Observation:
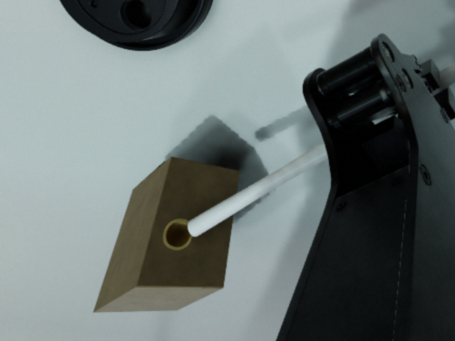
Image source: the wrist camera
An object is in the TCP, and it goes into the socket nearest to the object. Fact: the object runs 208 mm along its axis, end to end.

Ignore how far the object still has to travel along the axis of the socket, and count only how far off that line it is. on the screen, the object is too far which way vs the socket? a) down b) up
a
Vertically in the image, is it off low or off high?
Low
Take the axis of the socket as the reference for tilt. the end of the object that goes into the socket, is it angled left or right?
left
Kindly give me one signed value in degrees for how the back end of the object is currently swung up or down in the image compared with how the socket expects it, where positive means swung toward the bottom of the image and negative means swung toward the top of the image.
-17°
